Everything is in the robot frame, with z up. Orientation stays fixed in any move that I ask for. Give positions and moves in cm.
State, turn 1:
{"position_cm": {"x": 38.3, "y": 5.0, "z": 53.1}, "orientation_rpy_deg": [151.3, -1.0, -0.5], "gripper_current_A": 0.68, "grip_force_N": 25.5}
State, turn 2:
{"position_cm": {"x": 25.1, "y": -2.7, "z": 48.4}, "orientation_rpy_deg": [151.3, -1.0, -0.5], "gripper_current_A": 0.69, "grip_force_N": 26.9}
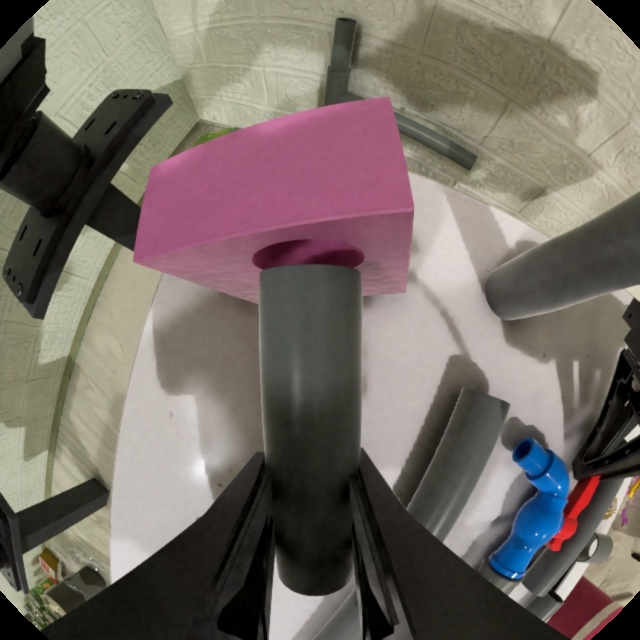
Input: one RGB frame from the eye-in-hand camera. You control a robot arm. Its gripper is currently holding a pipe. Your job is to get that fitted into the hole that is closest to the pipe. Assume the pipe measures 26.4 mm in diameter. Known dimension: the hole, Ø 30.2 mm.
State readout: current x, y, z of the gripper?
{"x": 25.1, "y": -2.7, "z": 48.4}
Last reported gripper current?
0.69 A
